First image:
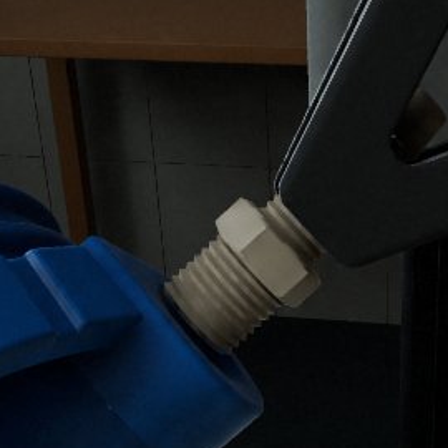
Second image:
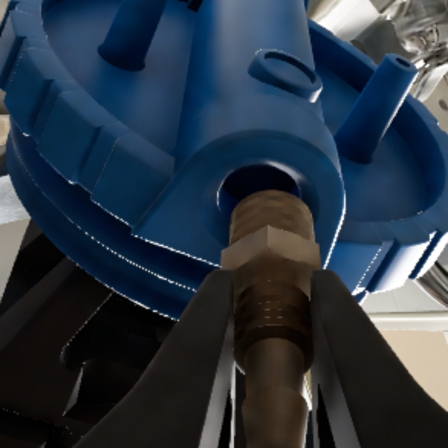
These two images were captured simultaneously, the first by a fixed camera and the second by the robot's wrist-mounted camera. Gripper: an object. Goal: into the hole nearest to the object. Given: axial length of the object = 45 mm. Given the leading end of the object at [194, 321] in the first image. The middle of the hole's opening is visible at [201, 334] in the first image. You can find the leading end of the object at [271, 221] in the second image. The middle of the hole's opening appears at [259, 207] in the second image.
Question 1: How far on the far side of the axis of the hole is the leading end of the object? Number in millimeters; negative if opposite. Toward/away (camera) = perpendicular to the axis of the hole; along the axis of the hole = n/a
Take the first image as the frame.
-2.2

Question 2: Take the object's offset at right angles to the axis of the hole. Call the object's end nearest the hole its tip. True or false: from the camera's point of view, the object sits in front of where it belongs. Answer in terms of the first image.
True

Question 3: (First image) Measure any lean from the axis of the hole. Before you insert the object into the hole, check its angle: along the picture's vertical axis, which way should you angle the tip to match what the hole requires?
Up

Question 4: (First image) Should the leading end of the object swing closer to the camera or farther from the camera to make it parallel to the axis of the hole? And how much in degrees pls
farther, 1°

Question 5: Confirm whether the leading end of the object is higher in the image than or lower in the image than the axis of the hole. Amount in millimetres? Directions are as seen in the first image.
higher, 2.0 mm

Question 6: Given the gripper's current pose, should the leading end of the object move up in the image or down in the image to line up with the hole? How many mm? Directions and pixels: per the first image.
down, 2.0 mm
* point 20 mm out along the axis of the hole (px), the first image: [308, 242]
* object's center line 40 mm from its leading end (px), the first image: [408, 125]
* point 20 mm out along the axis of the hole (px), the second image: [261, 289]
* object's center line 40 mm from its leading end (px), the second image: [275, 428]
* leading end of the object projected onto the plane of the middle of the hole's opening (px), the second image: [271, 218]
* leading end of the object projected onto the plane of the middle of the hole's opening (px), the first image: [189, 325]

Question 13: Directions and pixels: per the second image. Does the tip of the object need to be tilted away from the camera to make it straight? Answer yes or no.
yes

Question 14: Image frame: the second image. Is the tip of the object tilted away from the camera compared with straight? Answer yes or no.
no
